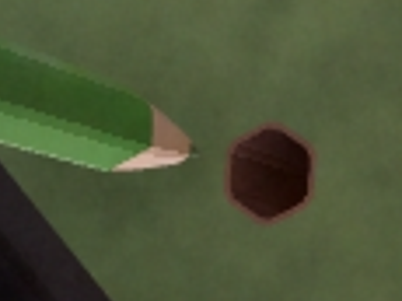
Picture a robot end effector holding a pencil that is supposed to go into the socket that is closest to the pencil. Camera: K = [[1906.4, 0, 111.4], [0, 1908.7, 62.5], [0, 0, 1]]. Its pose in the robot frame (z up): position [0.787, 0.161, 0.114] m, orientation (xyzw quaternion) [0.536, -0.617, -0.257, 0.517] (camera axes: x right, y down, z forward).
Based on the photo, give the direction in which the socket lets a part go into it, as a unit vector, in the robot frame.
[-0.83, -0.56, 0.00]

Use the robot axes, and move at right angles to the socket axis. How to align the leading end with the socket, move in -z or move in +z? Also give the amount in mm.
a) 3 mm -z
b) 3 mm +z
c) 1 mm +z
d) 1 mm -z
b

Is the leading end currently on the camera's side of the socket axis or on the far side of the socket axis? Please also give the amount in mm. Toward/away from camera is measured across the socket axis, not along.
far side, 5 mm

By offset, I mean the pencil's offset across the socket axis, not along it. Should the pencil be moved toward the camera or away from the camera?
toward the camera

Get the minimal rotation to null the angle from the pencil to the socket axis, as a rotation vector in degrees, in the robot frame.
[0, 0, 1]
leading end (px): (197, 153)
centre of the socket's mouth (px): (269, 173)
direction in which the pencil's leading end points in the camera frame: [0.42, 0.16, 0.89]
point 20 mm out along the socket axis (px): (191, 148)
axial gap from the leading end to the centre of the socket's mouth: 7 mm
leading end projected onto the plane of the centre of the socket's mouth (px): (223, 162)
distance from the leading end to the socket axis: 5 mm
